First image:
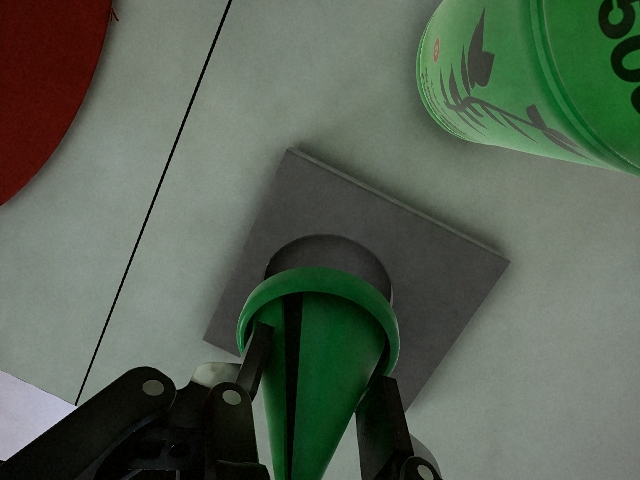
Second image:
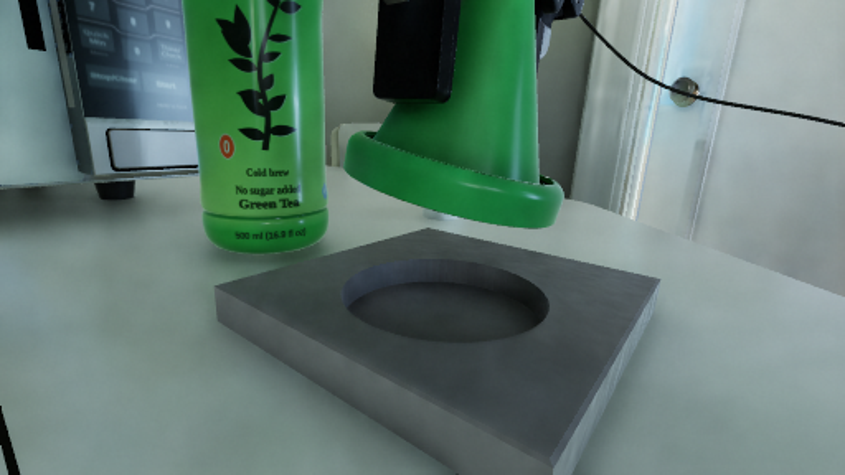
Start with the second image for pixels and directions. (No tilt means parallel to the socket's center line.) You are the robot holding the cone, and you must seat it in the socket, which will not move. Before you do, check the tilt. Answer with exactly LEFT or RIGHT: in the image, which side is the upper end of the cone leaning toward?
RIGHT

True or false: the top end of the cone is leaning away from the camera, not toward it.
False

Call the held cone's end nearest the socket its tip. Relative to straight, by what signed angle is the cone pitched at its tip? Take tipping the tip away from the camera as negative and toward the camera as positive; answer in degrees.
-2°

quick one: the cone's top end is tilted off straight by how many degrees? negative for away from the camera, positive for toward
+2°
